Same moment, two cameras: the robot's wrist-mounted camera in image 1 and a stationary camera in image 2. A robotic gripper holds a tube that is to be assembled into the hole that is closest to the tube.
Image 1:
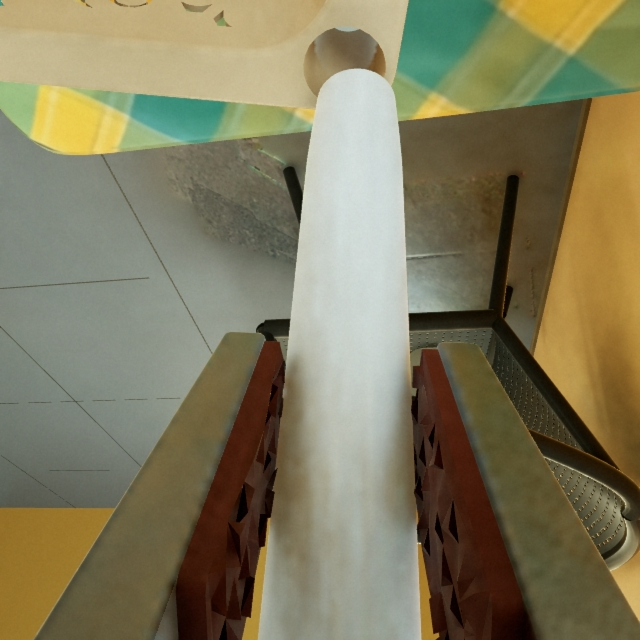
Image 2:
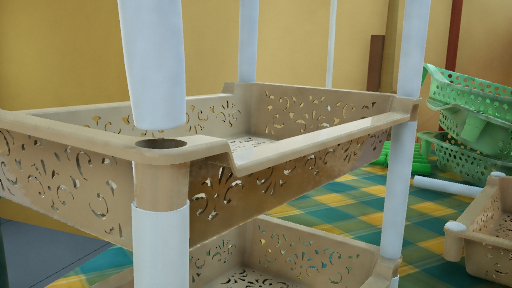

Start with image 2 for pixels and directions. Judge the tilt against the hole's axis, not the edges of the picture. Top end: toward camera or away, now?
toward

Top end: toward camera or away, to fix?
away

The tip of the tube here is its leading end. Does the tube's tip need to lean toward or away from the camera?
It needs to lean toward the camera.

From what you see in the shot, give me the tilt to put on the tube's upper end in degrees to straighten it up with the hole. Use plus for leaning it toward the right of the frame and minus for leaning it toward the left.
4°

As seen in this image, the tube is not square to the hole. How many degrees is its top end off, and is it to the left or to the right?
4 degrees, to the left

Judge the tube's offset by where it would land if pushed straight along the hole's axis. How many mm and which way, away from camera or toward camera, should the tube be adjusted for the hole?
4.1 mm away from the camera.
